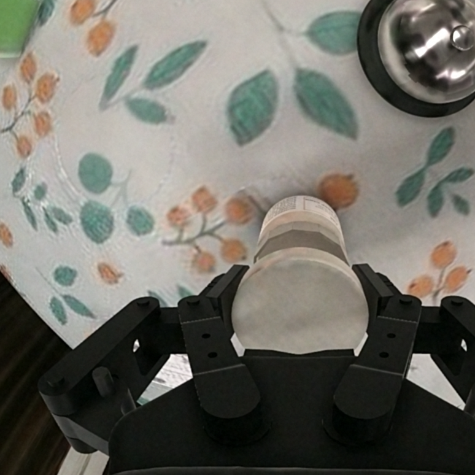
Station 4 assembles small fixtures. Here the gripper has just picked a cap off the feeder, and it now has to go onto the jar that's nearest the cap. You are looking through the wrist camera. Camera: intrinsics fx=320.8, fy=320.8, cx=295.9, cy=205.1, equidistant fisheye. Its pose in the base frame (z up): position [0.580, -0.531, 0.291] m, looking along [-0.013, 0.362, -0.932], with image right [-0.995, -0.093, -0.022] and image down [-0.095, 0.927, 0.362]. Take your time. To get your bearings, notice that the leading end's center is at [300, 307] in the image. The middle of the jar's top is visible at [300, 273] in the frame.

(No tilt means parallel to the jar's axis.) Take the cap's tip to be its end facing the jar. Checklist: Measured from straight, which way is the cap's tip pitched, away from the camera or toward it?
The tip is pitched 9° away from the camera.
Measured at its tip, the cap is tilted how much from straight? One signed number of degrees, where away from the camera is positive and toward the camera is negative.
+9°
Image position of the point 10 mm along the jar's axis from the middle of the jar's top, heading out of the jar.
[300, 284]
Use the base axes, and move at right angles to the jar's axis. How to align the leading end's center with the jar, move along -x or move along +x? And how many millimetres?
0.1 mm +x
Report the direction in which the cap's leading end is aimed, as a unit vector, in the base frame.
[-0.01, 0.16, -0.99]
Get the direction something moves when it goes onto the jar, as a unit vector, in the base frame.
[0.00, 0.00, -1.00]
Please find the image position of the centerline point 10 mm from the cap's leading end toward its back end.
[299, 319]
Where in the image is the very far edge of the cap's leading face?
[299, 356]
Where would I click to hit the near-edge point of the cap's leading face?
[301, 246]
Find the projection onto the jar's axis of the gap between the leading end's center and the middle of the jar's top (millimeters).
27.1
